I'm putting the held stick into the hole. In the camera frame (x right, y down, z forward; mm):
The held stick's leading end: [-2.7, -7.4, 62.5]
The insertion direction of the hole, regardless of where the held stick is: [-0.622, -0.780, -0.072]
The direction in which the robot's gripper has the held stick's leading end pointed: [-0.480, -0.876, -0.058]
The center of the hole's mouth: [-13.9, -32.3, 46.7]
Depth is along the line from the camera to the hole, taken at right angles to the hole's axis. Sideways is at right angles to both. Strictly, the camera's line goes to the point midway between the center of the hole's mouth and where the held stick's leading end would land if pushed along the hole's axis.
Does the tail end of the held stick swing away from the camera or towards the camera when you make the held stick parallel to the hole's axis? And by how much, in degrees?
away, 1.8 degrees

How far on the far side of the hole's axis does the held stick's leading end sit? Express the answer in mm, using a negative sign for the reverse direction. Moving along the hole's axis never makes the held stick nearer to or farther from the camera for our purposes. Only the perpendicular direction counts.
13

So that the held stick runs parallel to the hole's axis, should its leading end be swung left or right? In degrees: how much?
left, 9.7 degrees

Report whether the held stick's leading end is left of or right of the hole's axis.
left
